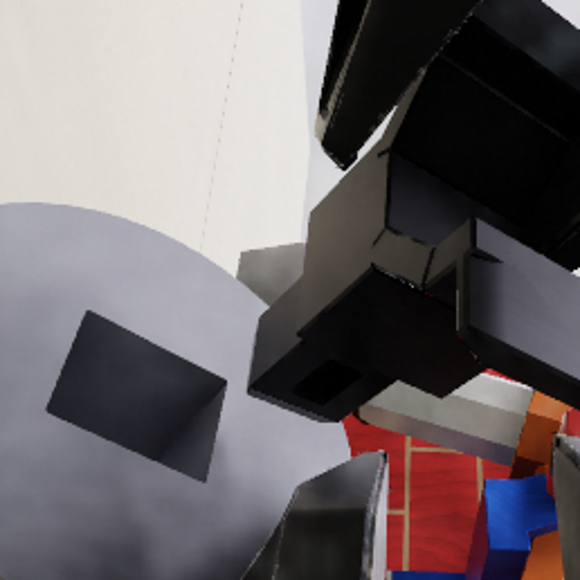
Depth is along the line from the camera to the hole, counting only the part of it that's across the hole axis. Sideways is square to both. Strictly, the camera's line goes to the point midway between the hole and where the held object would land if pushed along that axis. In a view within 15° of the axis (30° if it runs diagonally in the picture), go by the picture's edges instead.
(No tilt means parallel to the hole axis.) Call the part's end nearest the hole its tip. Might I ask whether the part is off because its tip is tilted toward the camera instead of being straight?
No
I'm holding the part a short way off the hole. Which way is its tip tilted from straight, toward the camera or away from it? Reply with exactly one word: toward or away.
away
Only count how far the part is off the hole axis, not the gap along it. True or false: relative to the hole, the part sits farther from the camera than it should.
True
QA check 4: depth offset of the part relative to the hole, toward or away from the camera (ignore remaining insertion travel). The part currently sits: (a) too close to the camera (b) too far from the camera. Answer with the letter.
b
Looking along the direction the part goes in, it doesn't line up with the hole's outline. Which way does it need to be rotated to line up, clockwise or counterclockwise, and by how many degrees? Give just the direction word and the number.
clockwise 7
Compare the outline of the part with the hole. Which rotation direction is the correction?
Clockwise
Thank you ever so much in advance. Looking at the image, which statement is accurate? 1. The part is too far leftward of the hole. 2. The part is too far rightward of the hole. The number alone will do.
2
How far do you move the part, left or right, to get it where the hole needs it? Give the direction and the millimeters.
11.5 mm left
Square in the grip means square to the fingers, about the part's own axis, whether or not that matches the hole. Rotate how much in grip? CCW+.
-7°
